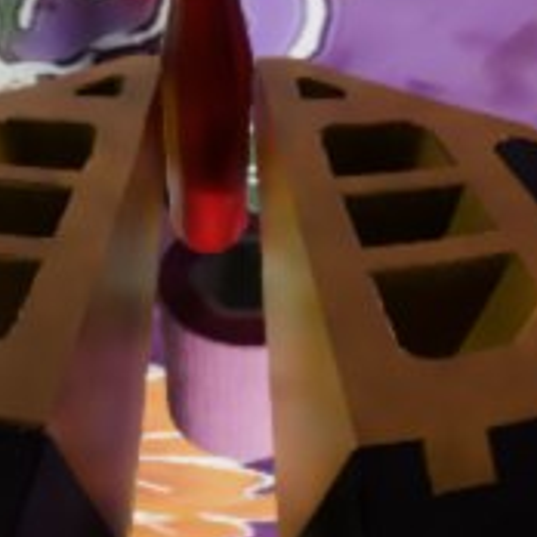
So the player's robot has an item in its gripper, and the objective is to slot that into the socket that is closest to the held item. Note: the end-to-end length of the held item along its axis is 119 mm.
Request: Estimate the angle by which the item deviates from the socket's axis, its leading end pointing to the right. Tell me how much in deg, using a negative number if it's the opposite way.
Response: 0
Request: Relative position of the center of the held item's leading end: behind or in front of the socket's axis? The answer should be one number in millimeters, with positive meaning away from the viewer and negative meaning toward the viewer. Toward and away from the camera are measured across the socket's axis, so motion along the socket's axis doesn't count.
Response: 2.9
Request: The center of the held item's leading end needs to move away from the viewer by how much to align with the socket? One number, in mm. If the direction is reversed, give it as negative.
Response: -2.9
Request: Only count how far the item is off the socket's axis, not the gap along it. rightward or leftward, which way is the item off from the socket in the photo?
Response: leftward
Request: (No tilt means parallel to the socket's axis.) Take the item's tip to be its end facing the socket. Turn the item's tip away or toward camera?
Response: toward
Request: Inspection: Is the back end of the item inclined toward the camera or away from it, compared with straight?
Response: The back end is inclined 5° toward the camera.
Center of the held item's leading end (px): [209, 235]
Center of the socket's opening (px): [252, 274]
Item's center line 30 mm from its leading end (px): [206, 90]
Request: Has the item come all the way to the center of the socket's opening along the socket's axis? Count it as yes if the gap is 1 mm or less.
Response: No
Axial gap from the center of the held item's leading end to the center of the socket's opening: 6.1 mm
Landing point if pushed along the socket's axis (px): [209, 260]
